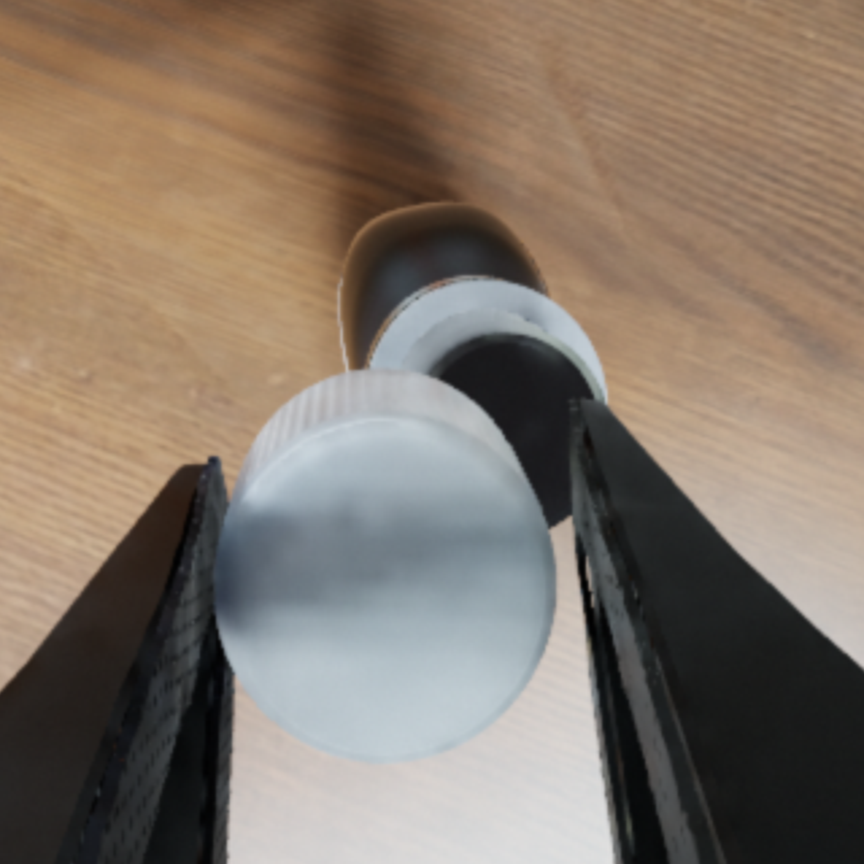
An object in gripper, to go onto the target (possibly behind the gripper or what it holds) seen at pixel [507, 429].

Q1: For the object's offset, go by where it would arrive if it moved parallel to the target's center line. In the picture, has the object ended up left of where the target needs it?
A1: Yes
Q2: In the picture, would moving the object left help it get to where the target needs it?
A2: No
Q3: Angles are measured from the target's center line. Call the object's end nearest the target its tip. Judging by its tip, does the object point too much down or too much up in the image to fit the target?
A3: up
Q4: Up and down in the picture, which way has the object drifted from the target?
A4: Down
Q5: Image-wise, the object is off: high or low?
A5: Low
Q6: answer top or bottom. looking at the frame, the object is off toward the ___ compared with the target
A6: bottom
